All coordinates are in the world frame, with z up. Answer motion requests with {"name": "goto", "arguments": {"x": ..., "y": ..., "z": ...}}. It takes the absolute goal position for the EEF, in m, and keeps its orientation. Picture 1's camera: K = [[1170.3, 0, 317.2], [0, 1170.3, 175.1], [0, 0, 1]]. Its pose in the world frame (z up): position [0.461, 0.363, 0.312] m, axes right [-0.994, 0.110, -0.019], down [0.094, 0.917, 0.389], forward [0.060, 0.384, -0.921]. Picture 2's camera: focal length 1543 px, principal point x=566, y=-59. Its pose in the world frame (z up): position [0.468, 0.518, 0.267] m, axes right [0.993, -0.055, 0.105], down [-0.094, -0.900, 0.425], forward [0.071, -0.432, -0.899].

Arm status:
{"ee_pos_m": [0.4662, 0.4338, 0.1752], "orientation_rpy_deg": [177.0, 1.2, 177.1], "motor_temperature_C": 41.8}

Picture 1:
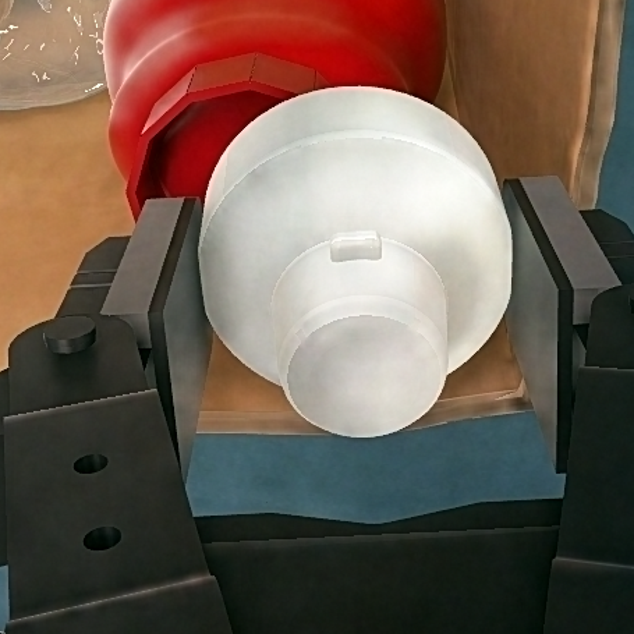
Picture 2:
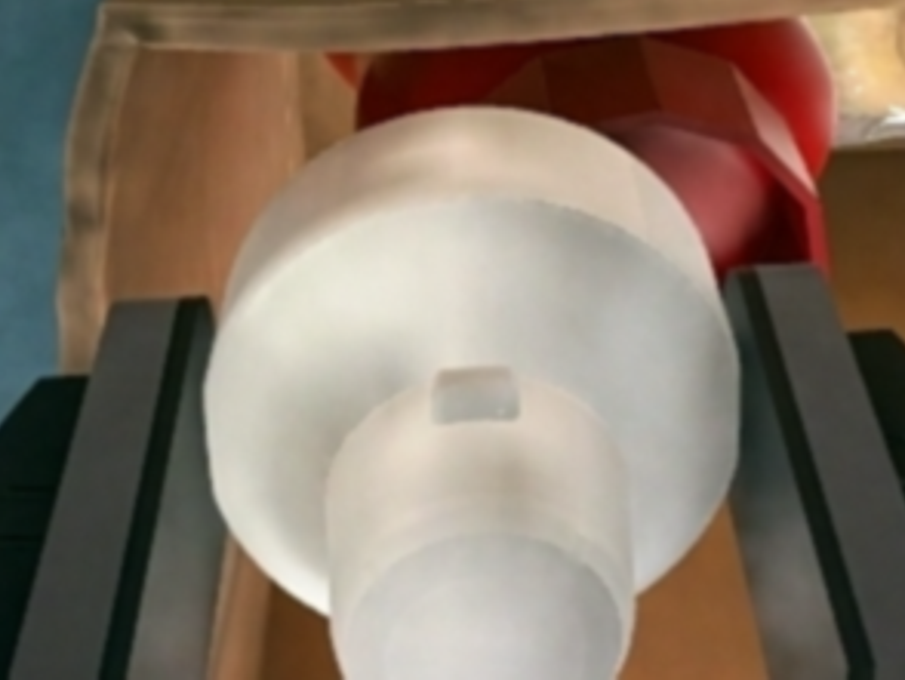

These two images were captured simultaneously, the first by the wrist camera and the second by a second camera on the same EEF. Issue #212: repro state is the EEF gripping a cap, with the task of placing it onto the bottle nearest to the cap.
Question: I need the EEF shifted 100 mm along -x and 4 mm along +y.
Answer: {"name": "goto", "arguments": {"x": 0.3662, "y": 0.4378, "z": 0.1752}}

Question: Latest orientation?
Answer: [177.0, 1.2, 177.1]

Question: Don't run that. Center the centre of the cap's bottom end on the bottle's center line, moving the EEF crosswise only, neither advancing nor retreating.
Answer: {"name": "goto", "arguments": {"x": 0.4811, "y": 0.4316, "z": 0.1752}}
